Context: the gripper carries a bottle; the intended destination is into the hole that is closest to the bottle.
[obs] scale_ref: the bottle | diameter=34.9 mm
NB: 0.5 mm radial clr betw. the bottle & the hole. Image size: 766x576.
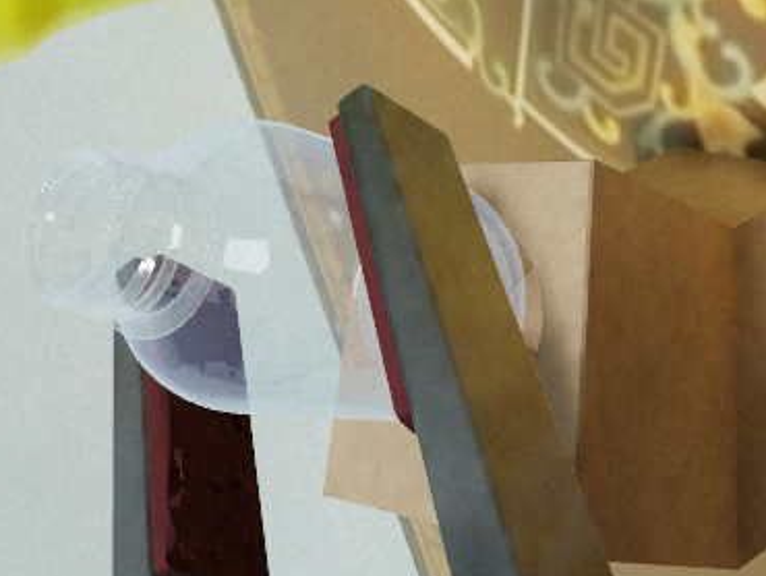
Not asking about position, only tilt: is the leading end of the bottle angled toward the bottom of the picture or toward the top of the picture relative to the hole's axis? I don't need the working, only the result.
up
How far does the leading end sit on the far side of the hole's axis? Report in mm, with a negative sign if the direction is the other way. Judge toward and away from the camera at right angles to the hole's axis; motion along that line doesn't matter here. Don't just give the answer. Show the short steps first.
Leading end at x=435, y=296, hole at x=457, y=315
Gap along the axis ≈ 26.2 mm
Pushed straight in, it lands at x=530, y=324
Its miss has a component of 73.1 px nearer to the camera
Scale that way ≈ 4.7 px/mm
Offset = 73.1 / 4.7 = 15.6 mm
Final answer: -15.6
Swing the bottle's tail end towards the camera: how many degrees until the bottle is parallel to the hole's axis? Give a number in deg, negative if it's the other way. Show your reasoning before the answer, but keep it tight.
If it were straight, the bottle would be seen about 39° from end-on
It's seen about 33° from end-on
Its tail end leans 39 - 33 = 6° nearer to the camera, so its leading end points further from the camera
Final answer: -6
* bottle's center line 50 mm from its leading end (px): x=215, y=252
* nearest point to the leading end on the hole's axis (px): x=362, y=288
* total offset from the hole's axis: 15.7 mm
